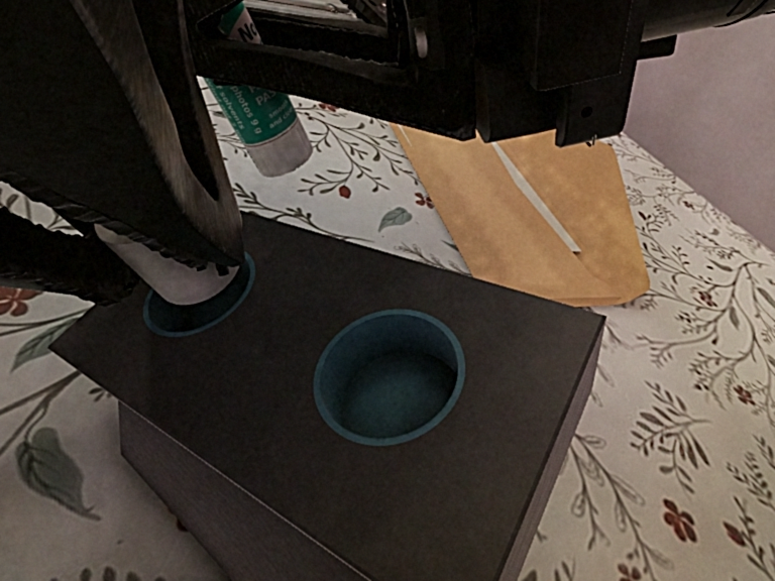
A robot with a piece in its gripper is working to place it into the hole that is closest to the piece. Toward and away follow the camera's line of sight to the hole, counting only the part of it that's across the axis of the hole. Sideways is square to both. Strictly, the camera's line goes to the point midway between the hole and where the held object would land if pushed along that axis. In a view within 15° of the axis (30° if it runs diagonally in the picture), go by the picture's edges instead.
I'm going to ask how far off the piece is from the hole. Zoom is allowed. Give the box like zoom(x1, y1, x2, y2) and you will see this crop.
zoom(110, 210, 300, 400)
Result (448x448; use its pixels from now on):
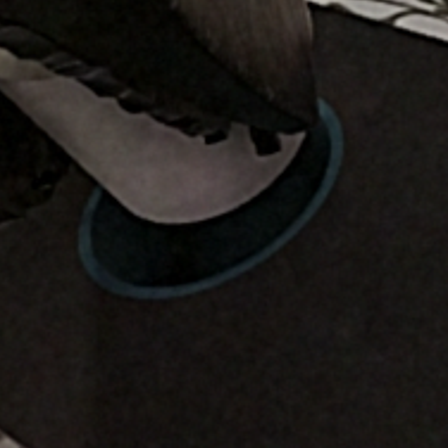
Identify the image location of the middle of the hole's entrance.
(210, 183)
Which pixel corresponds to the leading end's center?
(211, 135)
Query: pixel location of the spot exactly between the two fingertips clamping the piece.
(162, 95)
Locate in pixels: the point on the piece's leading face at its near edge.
(259, 194)
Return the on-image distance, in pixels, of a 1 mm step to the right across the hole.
11.3
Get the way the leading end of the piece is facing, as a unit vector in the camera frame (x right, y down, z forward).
[0.19, 0.55, 0.82]
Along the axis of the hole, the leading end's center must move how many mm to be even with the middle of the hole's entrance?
1.9 mm
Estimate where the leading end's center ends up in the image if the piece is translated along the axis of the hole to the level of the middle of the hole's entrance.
(221, 148)
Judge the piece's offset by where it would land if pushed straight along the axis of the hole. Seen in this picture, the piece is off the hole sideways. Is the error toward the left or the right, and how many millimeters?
Toward the right, 2.7 mm
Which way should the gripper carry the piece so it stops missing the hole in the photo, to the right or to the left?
It should carry it to the left.
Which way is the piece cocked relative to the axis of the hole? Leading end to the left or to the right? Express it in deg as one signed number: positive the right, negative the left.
3
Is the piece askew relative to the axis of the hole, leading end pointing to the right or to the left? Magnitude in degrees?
3 degrees right
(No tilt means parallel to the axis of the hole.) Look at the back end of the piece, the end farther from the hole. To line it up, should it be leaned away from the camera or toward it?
Away
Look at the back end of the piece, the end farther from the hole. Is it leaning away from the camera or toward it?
Toward it
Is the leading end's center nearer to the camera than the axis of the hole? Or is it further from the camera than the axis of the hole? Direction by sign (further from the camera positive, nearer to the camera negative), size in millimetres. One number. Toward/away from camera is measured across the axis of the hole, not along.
3.6
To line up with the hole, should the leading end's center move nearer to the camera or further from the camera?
nearer
